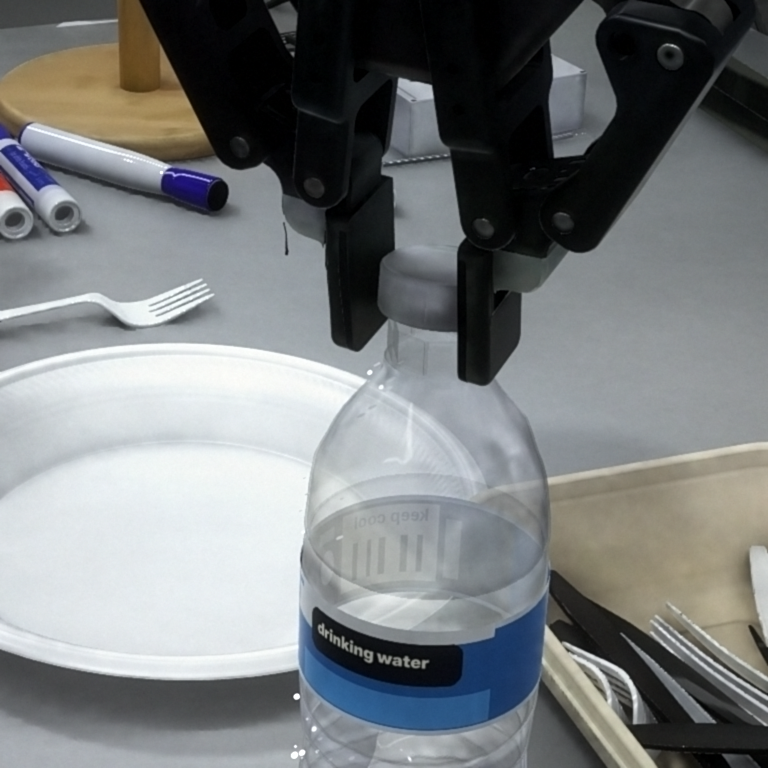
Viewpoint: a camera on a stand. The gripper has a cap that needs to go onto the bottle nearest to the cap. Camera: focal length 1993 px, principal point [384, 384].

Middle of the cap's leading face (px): [439, 311]
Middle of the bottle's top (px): [438, 322]
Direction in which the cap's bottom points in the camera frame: [-0.08, 0.92, 0.38]
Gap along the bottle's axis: 3.0 mm
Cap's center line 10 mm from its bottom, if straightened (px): [442, 272]
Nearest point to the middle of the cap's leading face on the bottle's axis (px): [439, 311]
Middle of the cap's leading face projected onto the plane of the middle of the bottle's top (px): [439, 323]

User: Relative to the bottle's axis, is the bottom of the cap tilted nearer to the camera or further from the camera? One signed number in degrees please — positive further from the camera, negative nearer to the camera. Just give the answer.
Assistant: -6

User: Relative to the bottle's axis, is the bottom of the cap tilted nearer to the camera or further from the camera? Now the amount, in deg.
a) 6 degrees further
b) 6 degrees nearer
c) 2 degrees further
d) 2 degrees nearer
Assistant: b

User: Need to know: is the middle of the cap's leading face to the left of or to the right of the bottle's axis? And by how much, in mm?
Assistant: Right, 0.1 mm
